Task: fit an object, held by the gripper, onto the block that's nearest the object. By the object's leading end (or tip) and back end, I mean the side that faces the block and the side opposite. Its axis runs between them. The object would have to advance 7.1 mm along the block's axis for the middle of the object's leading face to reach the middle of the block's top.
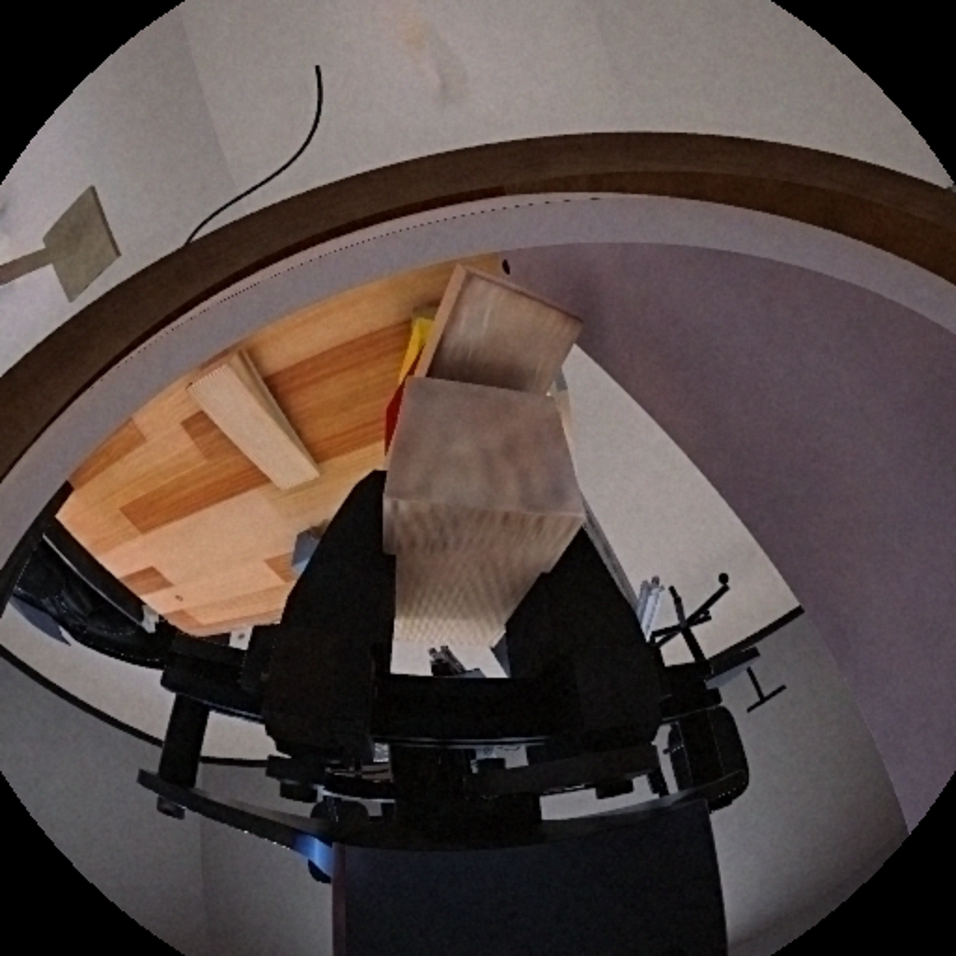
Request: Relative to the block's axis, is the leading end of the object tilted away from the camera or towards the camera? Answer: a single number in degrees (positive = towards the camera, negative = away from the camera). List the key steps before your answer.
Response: If it were straight, the object would be seen about 42° from end-on
It's seen about 50° from end-on
Its back end leans 50 - 42 = 8° away from the camera, so its leading end points towards the camera
Final answer: 8
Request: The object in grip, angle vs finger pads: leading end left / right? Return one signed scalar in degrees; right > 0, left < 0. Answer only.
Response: 0
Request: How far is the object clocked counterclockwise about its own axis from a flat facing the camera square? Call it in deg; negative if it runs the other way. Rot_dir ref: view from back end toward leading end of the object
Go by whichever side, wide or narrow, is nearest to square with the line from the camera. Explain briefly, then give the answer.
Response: Across its leading end, its midline runs from (399, 482) to (516, 494)
Square to the camera, that would run from (399, 487) to (517, 489)
So it's rolled about 8° clockwise
Final answer: -8
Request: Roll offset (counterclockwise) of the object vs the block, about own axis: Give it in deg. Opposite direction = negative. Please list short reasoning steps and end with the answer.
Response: Across its leading end, its midline runs from (399, 482) to (516, 494)
Matched to the block, that would run from (401, 473) to (511, 502)
So it's rolled about 13° counterclockwise
Final answer: 13
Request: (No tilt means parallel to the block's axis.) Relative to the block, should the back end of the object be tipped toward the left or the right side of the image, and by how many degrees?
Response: Toward the right side, 10 degrees
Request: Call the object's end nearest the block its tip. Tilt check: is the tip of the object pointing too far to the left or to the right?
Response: right
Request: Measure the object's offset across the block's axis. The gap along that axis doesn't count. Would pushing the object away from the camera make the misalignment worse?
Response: Yes
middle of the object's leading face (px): (458, 488)
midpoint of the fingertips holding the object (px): (458, 523)
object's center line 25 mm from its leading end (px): (457, 582)
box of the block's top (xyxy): [360, 270, 587, 577]
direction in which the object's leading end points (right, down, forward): [-0.02, -0.74, 0.67]
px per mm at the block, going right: 4.0
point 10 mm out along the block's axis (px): (458, 491)
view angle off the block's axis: 38°
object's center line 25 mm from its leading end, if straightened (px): (477, 571)
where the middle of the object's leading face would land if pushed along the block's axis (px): (454, 470)
